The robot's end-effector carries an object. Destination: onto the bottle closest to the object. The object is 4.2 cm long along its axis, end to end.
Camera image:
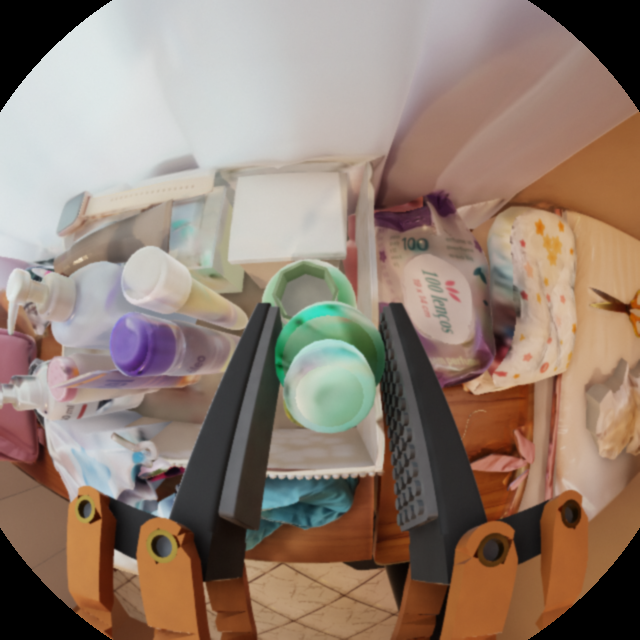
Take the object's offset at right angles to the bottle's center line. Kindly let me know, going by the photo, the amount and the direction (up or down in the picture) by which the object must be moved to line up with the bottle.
Up, 24.1 mm
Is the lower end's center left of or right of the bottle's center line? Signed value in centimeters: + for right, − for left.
0.98
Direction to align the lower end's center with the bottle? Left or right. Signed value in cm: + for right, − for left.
-0.98
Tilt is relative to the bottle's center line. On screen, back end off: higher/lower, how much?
Lower, 15°
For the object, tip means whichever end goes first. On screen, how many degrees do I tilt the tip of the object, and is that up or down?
15°, down
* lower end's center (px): [329, 348]
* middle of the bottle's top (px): [305, 291]
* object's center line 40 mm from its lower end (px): [329, 393]
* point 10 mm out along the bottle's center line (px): [303, 285]
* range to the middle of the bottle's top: 11.1 cm
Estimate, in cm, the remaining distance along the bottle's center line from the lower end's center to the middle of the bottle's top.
Unclear from nearly end-on: roughly 0.40 to 1.60 cm. A side view would settle it.
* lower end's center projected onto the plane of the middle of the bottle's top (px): [329, 349]
